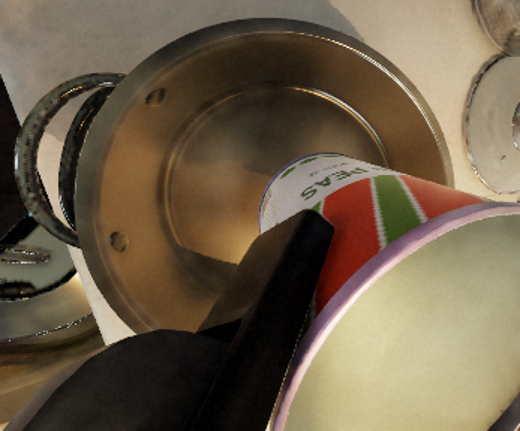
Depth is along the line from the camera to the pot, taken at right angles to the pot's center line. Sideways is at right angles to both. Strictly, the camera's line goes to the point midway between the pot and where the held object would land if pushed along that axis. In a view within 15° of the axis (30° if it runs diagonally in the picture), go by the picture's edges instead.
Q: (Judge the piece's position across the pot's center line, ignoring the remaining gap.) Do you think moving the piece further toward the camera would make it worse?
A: Yes
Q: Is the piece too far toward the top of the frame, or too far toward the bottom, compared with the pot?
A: Too far toward the top
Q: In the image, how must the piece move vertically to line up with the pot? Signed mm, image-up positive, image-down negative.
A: -1 mm
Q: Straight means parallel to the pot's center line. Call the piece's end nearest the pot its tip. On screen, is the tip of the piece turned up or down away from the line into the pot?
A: up
